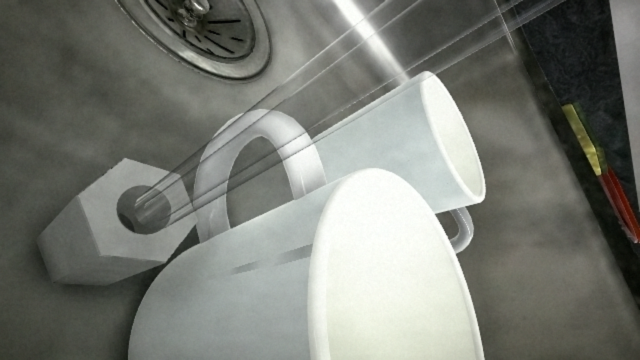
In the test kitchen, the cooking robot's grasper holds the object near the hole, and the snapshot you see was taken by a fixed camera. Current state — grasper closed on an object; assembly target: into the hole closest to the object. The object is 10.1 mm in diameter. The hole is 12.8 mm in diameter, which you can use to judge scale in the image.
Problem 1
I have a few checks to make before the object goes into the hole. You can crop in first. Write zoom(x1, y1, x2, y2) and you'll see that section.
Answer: zoom(90, 140, 250, 300)
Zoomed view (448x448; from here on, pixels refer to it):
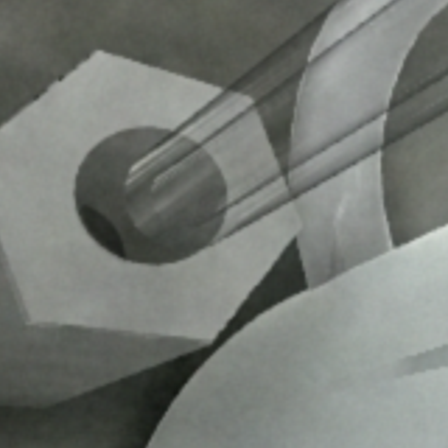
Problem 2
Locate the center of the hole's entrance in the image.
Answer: (155,194)
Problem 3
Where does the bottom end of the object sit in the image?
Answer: (186,195)
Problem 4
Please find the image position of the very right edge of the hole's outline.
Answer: (225,214)
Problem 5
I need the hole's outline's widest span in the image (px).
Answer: 154 px
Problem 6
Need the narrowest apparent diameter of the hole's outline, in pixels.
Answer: 137 px
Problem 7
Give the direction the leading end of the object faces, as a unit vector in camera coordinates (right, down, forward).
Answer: [-0.73, 0.34, 0.59]
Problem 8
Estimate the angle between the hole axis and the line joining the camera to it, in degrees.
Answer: 26°
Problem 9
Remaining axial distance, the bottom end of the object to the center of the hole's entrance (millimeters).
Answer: 2.0 mm
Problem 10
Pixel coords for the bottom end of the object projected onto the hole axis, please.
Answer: (164,188)
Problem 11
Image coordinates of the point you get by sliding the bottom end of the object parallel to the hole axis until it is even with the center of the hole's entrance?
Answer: (176,201)
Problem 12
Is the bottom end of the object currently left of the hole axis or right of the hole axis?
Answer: Right
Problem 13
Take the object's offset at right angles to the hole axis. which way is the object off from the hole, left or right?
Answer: right
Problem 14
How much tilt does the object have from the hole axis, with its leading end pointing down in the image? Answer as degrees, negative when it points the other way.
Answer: 1
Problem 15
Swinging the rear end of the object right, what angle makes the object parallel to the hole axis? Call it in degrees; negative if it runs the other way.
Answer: 1
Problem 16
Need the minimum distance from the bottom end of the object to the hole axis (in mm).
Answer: 1.9 mm
